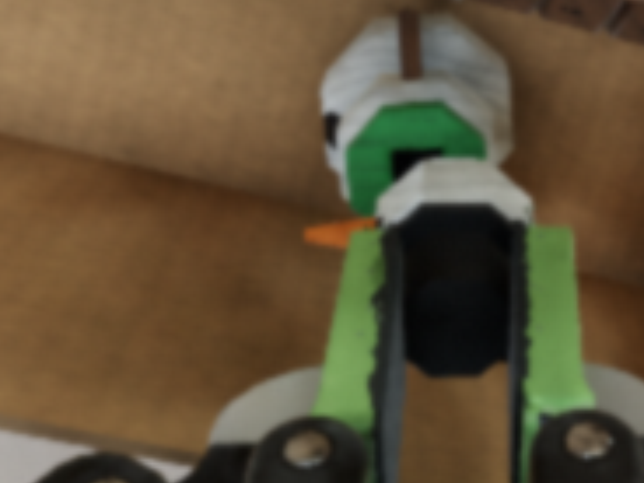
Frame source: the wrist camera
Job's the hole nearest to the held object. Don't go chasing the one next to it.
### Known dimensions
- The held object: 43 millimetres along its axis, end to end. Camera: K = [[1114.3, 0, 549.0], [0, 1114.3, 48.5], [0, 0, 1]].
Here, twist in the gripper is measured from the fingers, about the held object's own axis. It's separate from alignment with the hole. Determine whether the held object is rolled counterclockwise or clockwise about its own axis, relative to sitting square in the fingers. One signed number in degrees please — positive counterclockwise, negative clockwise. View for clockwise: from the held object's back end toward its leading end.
-1

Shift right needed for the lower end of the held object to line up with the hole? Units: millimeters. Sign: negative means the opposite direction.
-6.3

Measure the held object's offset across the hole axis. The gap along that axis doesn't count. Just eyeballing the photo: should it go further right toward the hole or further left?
It should go further left.

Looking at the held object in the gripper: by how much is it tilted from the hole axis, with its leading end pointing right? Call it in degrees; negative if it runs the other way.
1

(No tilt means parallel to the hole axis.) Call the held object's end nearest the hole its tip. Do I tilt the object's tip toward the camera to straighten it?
No.

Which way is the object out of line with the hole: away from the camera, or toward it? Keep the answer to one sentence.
It is out of line toward the camera.

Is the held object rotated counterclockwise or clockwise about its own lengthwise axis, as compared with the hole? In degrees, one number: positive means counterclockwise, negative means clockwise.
-5

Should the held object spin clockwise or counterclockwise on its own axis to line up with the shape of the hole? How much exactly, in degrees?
counterclockwise, 5 deg
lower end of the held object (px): (453,170)
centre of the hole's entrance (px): (417,175)
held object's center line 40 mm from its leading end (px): (455,316)
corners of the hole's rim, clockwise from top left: (386,150), (444,145), (448,199), (391,204)
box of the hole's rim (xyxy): [386, 145, 448, 204]
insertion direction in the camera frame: [-0.11, -0.26, 0.96]
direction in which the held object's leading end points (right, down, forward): [-0.08, -0.42, 0.91]
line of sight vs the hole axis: 21 deg
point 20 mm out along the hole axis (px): (416,221)
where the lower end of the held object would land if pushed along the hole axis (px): (452,157)
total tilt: 10 deg
